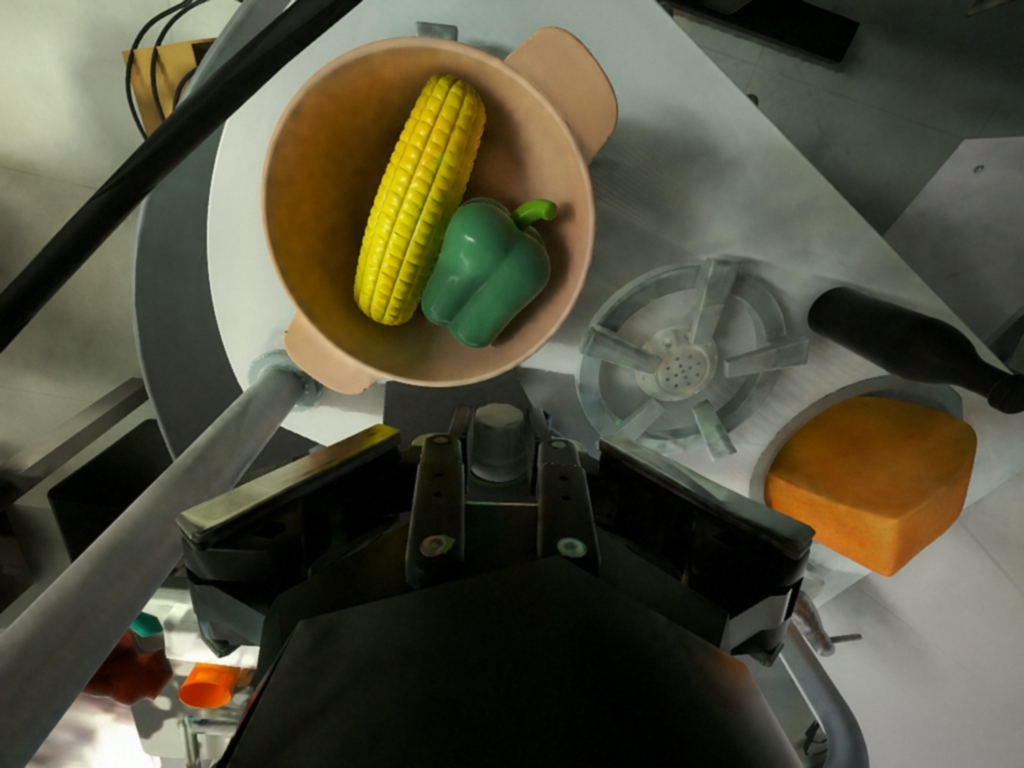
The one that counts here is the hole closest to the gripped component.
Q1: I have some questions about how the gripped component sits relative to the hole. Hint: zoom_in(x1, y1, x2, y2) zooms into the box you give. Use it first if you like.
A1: zoom_in(420, 390, 580, 550)
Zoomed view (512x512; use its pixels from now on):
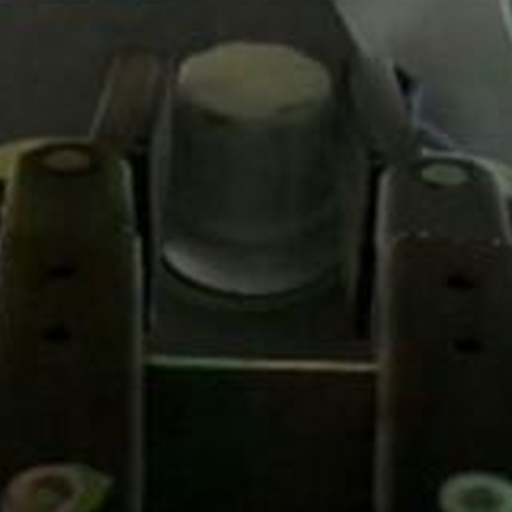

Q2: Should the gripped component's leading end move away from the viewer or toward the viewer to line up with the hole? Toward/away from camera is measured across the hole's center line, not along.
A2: Away

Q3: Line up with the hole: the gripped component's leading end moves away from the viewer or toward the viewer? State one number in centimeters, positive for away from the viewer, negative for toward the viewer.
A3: +0.46

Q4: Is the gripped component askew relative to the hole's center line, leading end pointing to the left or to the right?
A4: Left

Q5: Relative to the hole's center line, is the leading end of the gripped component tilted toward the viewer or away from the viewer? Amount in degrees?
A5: 1° toward
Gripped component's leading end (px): (251, 234)
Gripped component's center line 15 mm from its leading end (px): (252, 139)
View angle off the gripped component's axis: 52°
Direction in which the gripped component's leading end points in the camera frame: [-0.02, 0.89, 0.46]
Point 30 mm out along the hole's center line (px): (240, 36)
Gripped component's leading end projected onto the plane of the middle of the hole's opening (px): (252, 249)
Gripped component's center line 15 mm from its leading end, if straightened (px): (245, 140)
